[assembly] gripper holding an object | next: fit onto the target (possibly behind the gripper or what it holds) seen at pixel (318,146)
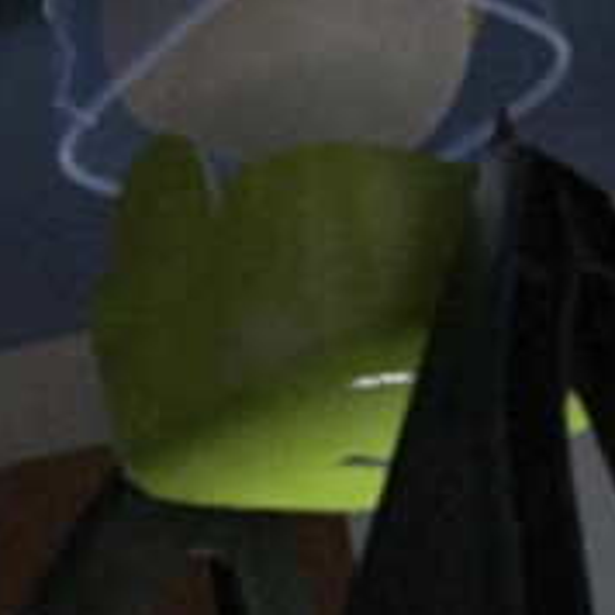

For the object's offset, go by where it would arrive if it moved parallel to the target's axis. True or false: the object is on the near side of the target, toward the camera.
False
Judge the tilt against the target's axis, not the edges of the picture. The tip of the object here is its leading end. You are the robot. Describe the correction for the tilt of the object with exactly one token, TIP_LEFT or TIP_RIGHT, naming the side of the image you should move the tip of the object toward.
TIP_LEFT
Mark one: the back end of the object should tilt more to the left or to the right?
right
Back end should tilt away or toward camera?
away
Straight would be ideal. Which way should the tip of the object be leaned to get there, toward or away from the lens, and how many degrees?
Toward the lens, 2°
